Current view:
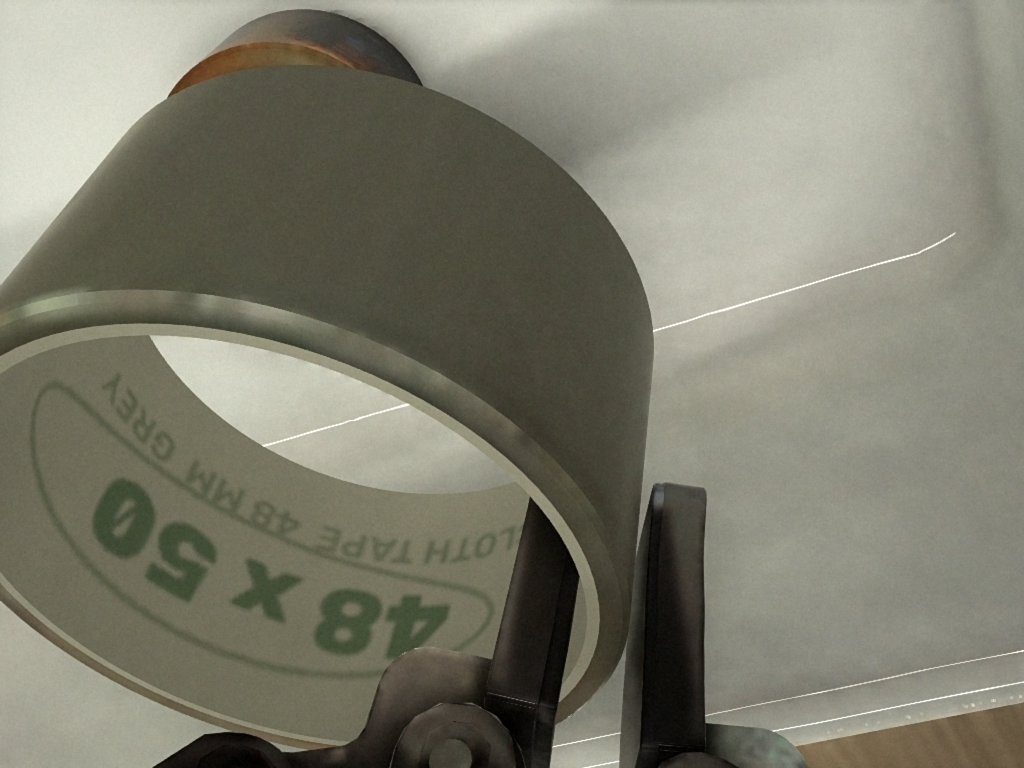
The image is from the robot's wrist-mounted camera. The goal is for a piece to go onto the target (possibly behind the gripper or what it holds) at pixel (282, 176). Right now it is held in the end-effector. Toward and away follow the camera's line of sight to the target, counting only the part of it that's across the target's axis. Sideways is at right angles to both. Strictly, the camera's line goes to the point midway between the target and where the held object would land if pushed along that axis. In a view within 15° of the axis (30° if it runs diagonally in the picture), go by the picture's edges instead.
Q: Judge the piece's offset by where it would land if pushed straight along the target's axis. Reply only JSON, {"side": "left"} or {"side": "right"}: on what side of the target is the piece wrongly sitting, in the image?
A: {"side": "right"}

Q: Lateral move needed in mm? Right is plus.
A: -23.9 mm

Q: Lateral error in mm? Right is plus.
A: 23.9 mm

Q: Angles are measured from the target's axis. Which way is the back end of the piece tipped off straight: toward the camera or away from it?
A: The back end is tipped away from the camera.
